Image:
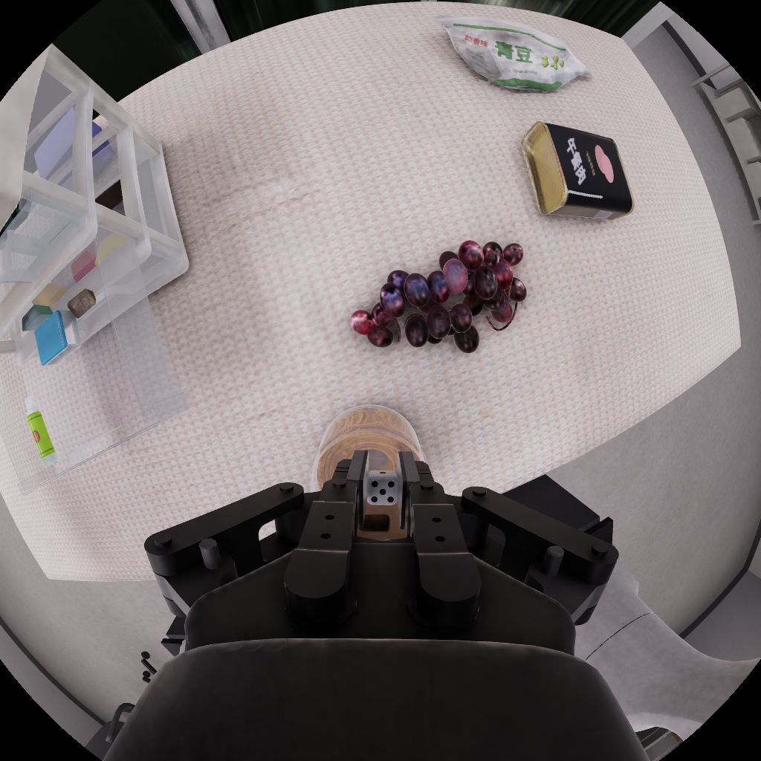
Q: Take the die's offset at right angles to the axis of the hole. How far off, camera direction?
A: 4.4 mm too far from the camera.
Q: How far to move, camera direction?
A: 4.4 mm toward the camera.
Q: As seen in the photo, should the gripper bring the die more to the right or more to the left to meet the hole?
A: It should bring it more to the left.
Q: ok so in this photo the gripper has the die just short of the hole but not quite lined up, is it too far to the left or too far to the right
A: too far to the right
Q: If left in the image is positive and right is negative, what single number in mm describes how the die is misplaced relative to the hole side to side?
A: -3.5 mm
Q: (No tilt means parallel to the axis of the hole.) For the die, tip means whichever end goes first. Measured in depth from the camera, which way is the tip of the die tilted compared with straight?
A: Toward the camera
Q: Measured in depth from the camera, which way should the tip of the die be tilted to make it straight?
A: Away from the camera
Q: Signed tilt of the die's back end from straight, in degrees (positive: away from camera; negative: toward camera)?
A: +10°
